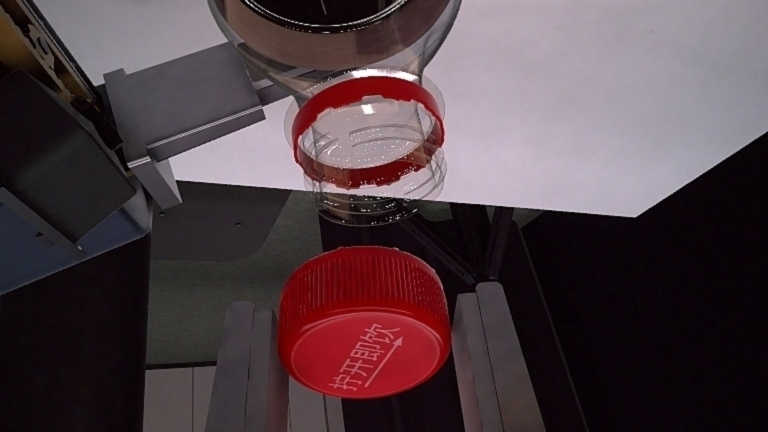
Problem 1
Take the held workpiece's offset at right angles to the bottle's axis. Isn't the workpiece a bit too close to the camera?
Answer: No
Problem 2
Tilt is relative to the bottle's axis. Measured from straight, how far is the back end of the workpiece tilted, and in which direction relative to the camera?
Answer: 18.9°, toward the camera
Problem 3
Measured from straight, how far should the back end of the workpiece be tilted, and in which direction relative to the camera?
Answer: 18.9°, away from the camera
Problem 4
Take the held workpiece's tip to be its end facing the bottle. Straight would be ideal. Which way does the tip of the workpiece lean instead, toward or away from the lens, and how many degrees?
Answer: Away from the lens, 18.9°
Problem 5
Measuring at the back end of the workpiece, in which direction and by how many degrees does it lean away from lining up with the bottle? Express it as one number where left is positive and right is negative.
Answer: +4.0°
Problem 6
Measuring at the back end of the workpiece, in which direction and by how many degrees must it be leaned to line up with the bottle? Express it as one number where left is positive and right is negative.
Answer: -4.0°
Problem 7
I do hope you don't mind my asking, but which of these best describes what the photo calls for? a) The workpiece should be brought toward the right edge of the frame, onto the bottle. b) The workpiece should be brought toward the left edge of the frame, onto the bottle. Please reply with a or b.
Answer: a
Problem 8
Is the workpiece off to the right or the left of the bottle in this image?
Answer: The left
